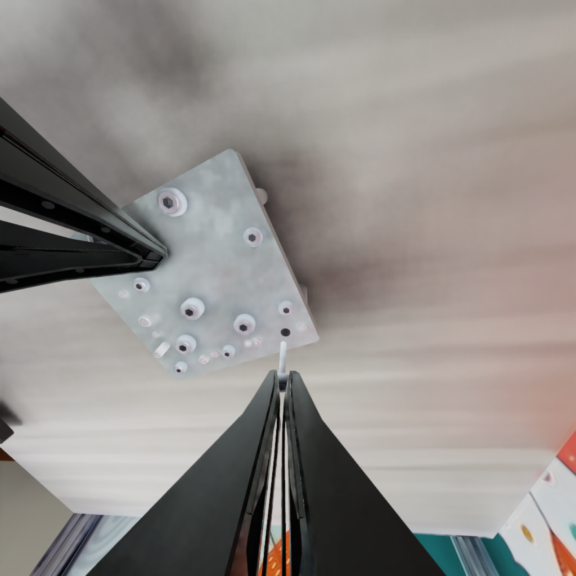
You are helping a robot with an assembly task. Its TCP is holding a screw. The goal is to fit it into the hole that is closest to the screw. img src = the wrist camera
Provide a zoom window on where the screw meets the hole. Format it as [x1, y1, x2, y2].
[230, 300, 330, 400]
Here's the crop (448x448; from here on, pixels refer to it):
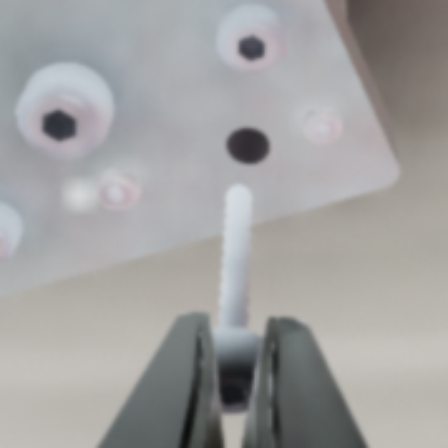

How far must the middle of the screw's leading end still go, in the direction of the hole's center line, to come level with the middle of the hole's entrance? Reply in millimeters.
15.2 mm

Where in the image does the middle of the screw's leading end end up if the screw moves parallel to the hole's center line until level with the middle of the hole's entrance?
[248, 120]

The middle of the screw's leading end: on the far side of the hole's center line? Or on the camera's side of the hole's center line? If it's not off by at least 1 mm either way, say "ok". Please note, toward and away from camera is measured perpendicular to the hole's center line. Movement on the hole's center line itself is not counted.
Camera's side

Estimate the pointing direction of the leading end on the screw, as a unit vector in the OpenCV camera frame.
[0.01, -0.50, 0.87]

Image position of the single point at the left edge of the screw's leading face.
[226, 191]

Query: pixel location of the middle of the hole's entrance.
[248, 146]

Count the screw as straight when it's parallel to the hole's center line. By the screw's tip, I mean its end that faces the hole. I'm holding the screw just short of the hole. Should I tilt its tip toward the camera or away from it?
Away from the camera.

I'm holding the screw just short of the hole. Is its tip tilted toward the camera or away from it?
Toward the camera.

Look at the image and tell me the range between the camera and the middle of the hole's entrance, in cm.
13.5 cm

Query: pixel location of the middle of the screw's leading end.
[239, 192]
